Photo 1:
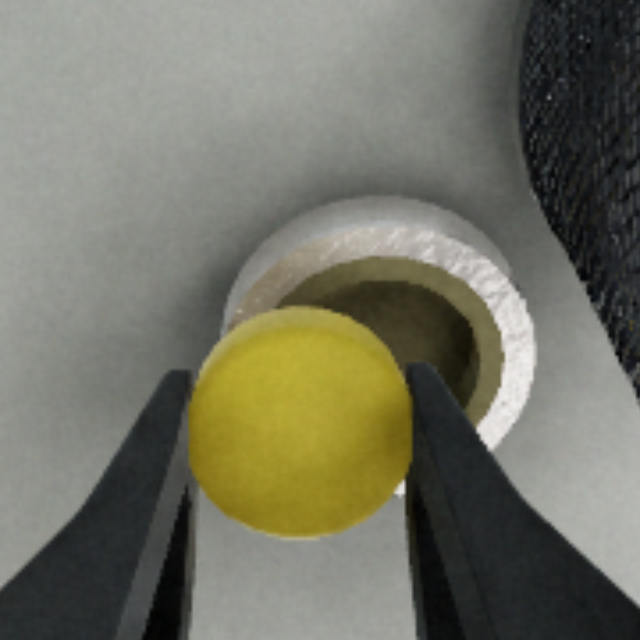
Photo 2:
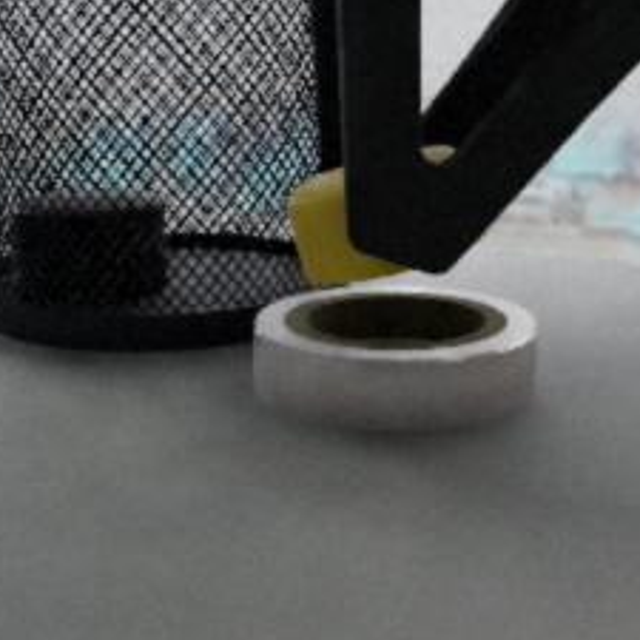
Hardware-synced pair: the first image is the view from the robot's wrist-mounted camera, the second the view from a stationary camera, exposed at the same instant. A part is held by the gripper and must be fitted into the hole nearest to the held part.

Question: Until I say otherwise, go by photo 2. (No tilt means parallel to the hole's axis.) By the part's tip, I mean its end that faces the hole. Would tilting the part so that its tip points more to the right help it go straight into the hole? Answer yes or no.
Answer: no

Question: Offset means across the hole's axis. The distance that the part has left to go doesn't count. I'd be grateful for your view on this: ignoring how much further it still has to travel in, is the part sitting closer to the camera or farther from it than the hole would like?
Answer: closer

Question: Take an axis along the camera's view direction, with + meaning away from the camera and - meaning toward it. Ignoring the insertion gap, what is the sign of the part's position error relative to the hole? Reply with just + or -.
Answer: -

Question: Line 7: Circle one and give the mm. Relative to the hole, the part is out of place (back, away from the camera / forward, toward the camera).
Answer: Forward, toward the camera, 11.8 mm

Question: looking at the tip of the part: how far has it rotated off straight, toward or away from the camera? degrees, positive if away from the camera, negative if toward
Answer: +2°
